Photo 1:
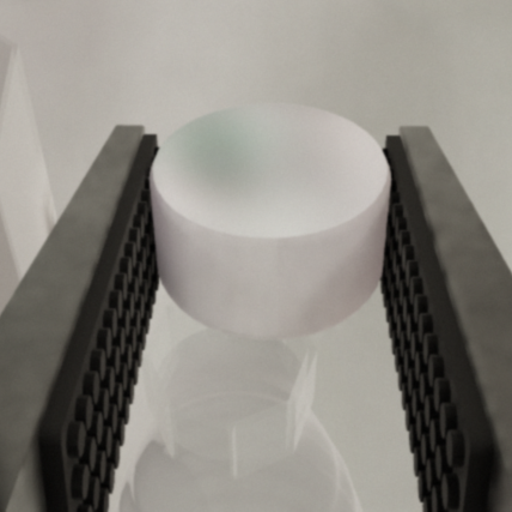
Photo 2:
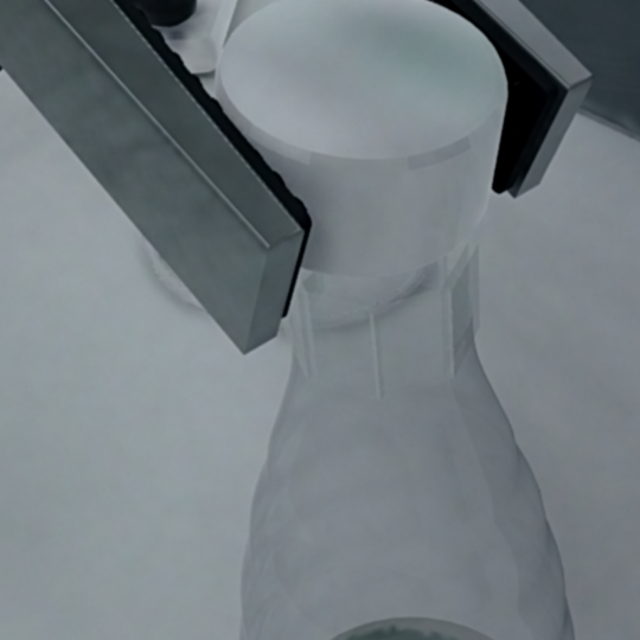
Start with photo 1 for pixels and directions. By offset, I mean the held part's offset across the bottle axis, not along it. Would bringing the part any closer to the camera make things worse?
No

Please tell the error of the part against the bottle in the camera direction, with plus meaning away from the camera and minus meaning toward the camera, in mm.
+4.7 mm

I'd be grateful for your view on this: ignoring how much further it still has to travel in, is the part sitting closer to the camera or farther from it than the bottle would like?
farther

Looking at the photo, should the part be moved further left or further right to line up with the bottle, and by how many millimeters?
Further left, 6.5 mm

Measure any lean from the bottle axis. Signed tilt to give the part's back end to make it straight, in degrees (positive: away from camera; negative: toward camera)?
-10.5°

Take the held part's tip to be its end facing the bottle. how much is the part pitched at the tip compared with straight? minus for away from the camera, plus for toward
+10.5°
